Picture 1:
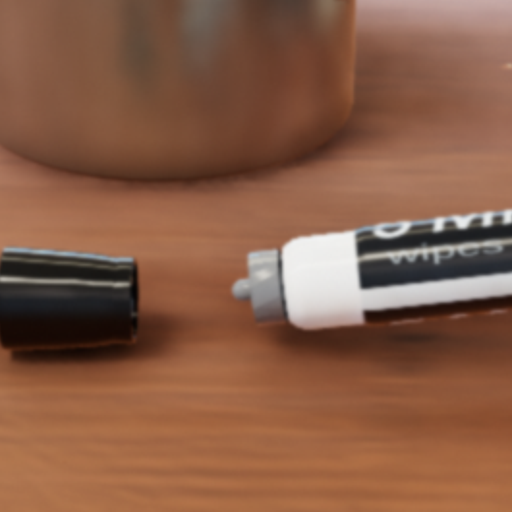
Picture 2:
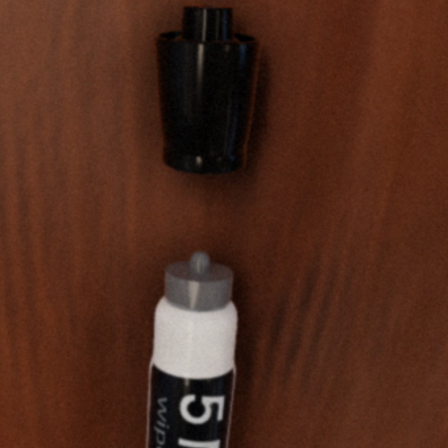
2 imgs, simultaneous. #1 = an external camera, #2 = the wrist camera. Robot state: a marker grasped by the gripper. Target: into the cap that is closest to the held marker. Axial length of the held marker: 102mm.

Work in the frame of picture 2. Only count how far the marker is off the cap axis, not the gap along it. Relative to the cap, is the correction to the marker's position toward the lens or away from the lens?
Away from the lens

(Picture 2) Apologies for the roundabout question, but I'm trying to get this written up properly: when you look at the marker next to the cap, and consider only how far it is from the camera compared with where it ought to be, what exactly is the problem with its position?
It's too close to the camera

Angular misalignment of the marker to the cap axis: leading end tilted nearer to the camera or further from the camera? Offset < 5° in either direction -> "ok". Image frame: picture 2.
further

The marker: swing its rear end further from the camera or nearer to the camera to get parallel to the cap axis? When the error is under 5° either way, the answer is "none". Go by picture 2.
further

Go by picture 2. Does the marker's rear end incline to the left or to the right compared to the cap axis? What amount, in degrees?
left, 0.8°
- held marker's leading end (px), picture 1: (232, 291)
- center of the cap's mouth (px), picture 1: (135, 300)
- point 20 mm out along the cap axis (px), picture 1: (247, 302)
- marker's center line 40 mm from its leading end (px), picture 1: (456, 266)
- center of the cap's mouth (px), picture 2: (203, 161)
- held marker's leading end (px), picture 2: (200, 251)
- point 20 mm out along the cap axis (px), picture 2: (199, 258)
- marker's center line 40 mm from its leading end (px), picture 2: (188, 430)
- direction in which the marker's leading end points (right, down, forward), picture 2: [0.02, -0.92, -0.38]
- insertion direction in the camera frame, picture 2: [-0.01, -0.85, -0.52]
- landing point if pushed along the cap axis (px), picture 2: (204, 165)
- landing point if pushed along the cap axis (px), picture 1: (134, 289)

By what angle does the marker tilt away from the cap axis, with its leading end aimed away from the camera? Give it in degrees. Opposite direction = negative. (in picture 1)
+5.8

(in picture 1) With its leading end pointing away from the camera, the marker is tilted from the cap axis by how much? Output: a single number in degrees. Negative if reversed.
+5.8
